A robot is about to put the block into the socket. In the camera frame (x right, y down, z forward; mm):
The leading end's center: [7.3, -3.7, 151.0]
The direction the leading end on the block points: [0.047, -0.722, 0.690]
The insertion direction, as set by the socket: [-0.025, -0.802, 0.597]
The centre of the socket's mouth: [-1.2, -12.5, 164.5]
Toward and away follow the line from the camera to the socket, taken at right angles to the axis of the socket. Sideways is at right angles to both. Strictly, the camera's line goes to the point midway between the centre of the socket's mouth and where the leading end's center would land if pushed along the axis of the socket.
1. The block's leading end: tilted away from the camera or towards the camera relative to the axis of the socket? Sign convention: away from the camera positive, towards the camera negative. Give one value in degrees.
+7

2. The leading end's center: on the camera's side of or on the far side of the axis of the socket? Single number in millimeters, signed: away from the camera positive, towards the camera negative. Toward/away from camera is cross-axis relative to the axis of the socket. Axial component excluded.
-5

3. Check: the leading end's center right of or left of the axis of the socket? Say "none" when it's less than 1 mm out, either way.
right

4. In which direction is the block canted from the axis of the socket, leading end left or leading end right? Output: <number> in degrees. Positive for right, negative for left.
+4
